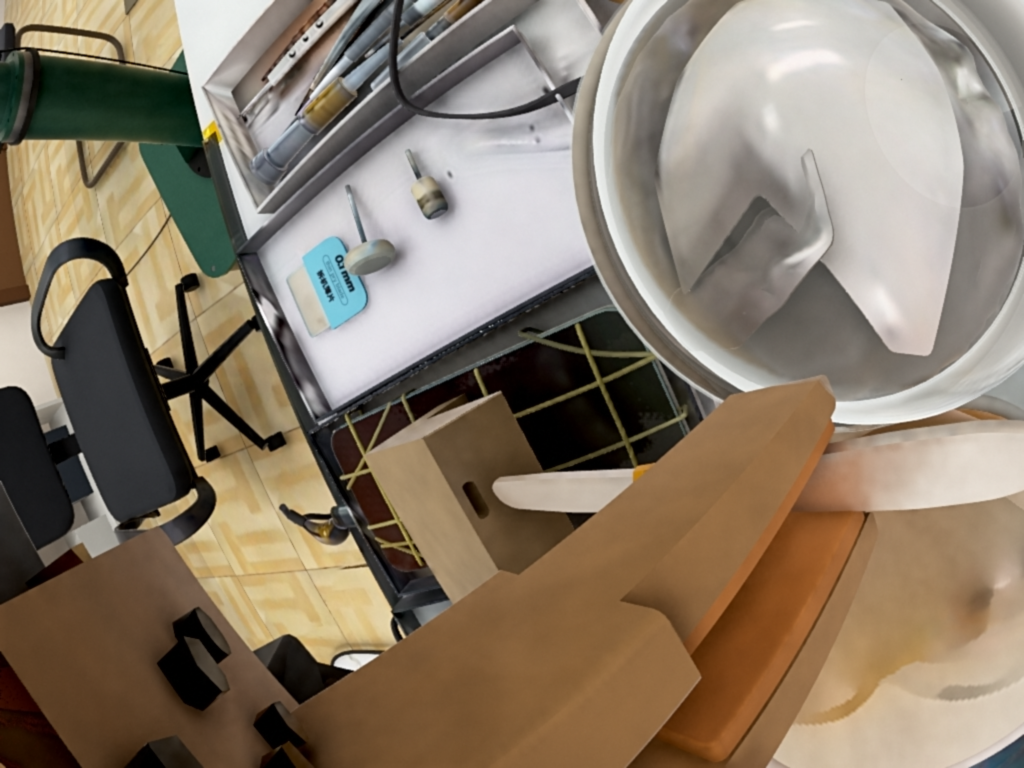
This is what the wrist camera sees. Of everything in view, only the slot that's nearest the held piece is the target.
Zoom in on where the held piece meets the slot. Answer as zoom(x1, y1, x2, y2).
zoom(420, 400, 600, 580)
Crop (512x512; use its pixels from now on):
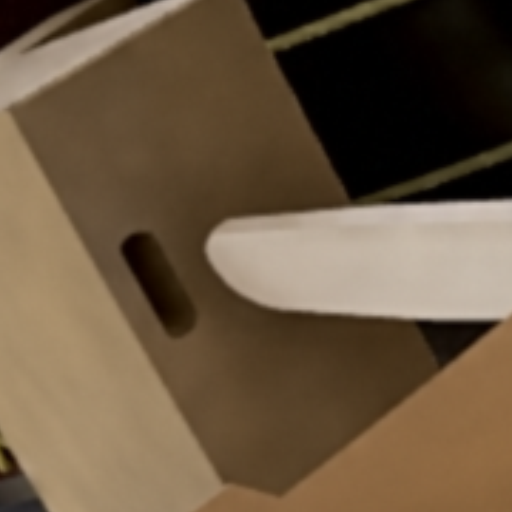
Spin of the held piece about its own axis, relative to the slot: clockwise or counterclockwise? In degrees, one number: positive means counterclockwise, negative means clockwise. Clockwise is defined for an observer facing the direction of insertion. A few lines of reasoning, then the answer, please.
Across its leading end, its midline runs from (204, 237) to (245, 288)
Matched to the slot, that would run from (208, 234) to (241, 292)
So it's rolled about 9° counterclockwise
Final answer: 9
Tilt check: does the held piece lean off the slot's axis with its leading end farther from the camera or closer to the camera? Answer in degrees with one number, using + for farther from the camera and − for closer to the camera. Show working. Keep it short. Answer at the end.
Leading end at (225, 263)
30 mm back along its center line: (431, 259)
If it were straight, that would be at (449, 250)
The difference has a component of 18.4 px closer to the camera
At about 11.81 px/mm, that's 18.4 / 11.81 = 1.6 mm
Its rear end leans asin(1.6 / 30) = 3° that way, so its leading end points farther from the camera
Final answer: 3
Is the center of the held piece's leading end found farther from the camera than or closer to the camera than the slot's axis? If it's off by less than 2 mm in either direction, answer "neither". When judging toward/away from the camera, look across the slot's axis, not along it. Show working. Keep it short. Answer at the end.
Leading end at (225, 263), slot at (160, 284)
Gap along the axis ≈ 5.7 mm
Pushed straight in, it lands at (192, 264)
Its miss has a component of 33.3 px farther from the camera
Scale that way ≈ 10.22 px/mm
Offset = 33.3 / 10.22 = 3.3 mm
Final answer: farther
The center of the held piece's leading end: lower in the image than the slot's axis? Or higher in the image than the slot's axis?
higher
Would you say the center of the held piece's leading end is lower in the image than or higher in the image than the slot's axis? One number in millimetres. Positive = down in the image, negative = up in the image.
-1.6
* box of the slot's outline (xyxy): [120, 229, 197, 338]
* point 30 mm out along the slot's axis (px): (361, 278)
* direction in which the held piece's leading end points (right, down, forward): [-0.47, 0.19, 0.86]
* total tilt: 3 degrees
